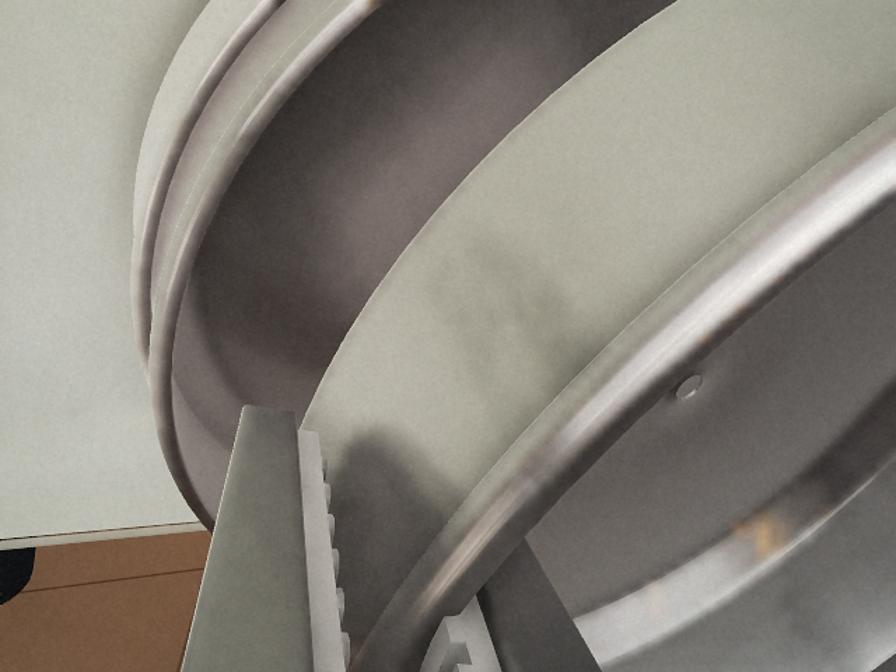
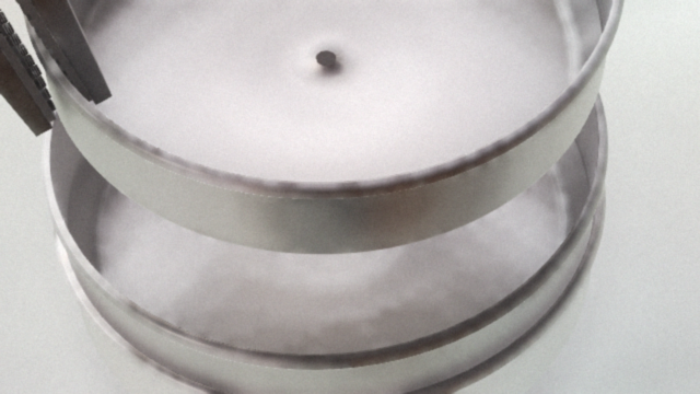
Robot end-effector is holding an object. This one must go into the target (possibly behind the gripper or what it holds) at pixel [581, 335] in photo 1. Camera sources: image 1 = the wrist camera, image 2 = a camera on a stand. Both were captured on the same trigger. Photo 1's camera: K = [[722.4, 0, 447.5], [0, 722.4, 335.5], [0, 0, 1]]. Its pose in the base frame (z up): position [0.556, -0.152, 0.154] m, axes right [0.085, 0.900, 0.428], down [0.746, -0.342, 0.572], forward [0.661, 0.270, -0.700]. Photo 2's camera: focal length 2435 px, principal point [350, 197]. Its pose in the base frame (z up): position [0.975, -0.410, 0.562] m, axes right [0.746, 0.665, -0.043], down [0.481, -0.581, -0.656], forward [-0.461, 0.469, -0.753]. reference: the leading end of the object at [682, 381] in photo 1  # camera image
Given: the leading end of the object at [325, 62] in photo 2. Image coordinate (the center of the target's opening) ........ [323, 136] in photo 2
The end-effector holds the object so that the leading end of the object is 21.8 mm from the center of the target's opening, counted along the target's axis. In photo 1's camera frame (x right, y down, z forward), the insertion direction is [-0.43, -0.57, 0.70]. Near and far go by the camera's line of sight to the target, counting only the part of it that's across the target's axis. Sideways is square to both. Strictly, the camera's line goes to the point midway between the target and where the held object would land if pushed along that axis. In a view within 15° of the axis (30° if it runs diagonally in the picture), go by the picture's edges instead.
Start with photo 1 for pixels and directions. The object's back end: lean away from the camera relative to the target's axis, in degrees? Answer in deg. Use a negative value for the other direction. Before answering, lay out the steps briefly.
If it were straight, the object would be seen about 60° from end-on
It's seen about 62° from end-on
Its back end leans 62 - 60 = 2° away from the camera, so its leading end points toward the camera
=> +2
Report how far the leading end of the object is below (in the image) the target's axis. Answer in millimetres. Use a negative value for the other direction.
-7.1
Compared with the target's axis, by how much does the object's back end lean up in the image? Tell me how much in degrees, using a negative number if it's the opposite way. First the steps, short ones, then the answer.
Leading end at [682, 381]
30 mm back along its center line: [817, 513]
If it were straight, that would be at [819, 509]
The difference has a component of 4.6 px down in the image
At about 7.06 px/mm, that's 4.6 / 7.06 = 0.7 mm
Its back end leans asin(0.7 / 30) = 1° that way, so its leading end points up in the image
=> -1
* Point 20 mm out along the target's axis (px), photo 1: [644, 401]
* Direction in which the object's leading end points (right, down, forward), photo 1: [-0.43, -0.60, 0.67]
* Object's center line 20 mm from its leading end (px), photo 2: [324, 11]
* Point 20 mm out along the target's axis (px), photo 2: [320, 85]
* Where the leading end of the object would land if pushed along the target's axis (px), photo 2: [329, 117]
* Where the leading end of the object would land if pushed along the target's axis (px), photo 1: [609, 311]
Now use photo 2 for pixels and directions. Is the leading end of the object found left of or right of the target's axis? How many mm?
Right, 2.1 mm
